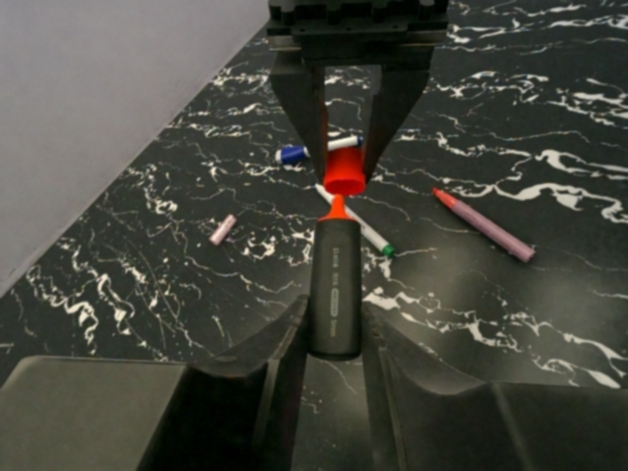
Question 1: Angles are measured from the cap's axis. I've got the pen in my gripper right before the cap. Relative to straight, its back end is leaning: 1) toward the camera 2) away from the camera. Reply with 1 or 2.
1

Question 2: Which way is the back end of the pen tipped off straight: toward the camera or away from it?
The back end is tipped toward the camera.

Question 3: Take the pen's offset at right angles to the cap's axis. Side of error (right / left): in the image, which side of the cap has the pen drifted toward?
Left

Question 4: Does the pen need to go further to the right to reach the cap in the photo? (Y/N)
Y

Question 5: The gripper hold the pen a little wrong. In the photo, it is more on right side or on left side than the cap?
Left side
